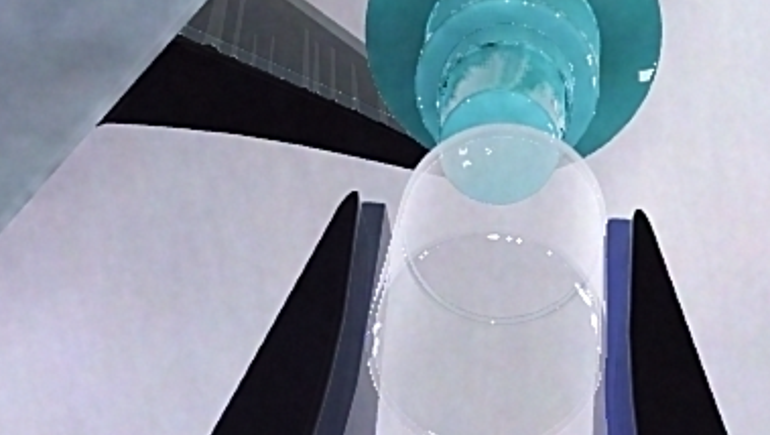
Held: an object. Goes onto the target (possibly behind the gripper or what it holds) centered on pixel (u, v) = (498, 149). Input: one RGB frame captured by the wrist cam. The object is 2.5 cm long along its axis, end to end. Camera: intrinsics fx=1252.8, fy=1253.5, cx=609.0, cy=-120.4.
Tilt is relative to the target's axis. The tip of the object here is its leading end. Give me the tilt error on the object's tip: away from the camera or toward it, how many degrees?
Away from the camera, 3°
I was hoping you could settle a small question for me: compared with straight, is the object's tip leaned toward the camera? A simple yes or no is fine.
No
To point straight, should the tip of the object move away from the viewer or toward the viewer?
toward
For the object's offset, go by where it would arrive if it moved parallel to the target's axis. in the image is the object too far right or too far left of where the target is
too far right
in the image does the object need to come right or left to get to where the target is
left
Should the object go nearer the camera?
No
